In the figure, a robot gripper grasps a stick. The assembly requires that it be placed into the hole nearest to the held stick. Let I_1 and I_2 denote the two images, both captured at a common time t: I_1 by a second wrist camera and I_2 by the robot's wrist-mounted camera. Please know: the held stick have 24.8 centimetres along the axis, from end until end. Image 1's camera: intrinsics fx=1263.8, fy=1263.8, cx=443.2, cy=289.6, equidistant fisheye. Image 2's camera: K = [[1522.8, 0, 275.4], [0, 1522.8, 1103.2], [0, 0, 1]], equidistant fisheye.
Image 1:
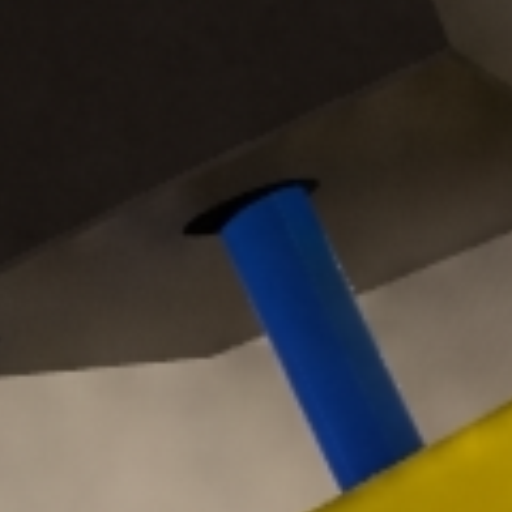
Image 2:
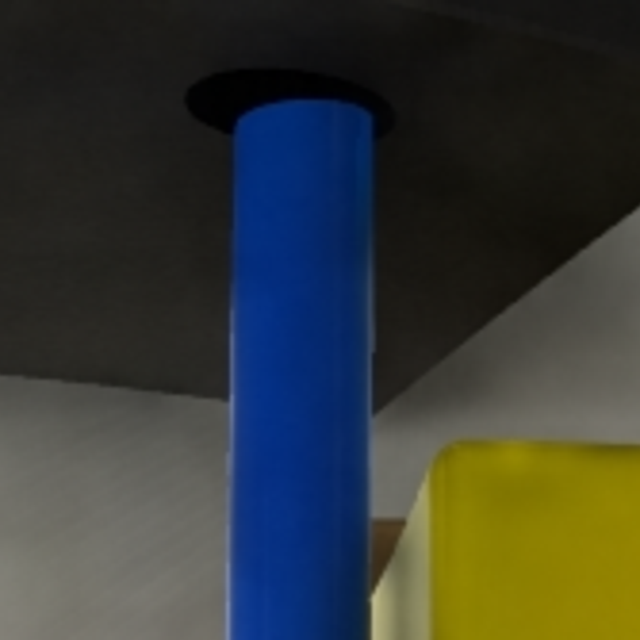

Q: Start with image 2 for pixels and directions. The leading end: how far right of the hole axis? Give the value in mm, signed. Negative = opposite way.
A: 0.9
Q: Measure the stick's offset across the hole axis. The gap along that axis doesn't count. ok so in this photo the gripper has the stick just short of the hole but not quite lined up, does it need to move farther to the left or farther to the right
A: farther to the left
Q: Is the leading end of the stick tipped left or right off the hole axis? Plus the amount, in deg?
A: 6.3° left
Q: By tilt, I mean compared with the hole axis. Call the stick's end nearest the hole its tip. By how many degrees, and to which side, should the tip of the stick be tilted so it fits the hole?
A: 6.3° to the right
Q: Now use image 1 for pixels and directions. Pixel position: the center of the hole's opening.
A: (250, 207)
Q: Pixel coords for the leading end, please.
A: (261, 210)
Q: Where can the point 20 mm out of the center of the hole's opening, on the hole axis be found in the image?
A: (330, 431)
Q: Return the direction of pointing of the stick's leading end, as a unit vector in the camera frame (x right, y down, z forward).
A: [-0.45, -0.88, 0.14]
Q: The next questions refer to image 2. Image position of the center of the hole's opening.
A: (290, 110)
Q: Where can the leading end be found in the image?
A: (304, 120)
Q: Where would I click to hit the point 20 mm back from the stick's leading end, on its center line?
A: (305, 431)
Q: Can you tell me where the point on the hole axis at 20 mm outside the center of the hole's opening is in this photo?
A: (252, 416)
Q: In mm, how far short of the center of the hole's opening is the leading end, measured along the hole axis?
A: 0.6 mm
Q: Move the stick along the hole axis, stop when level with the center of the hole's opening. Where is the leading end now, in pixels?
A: (305, 111)
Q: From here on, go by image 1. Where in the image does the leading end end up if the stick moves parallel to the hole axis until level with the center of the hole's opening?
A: (259, 203)
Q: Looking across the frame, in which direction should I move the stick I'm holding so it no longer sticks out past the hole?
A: To the left.
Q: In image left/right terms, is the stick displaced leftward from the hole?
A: No
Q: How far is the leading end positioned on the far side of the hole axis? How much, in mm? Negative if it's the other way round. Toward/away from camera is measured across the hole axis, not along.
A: -0.5
